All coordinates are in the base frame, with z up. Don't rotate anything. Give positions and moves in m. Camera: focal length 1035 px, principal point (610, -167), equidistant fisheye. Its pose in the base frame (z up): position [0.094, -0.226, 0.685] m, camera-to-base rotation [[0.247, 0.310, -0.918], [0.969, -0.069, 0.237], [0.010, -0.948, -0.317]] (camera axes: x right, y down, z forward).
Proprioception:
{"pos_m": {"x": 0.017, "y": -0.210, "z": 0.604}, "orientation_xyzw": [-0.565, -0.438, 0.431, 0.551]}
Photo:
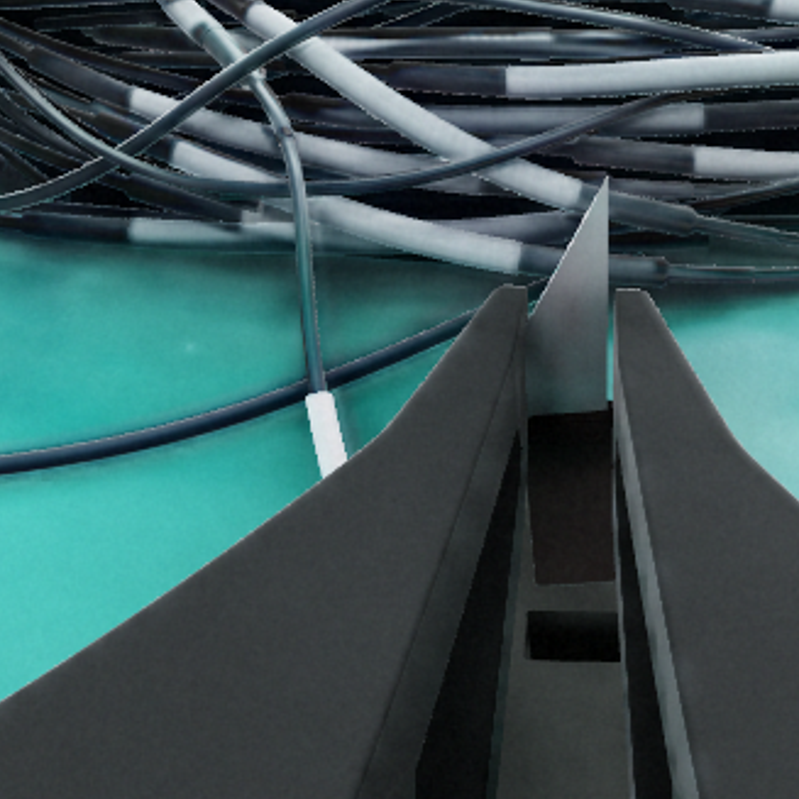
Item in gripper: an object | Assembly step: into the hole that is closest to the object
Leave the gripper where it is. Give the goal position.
{"x": 0.017, "y": -0.210, "z": 0.604}
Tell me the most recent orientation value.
[-0.565, -0.438, 0.431, 0.551]
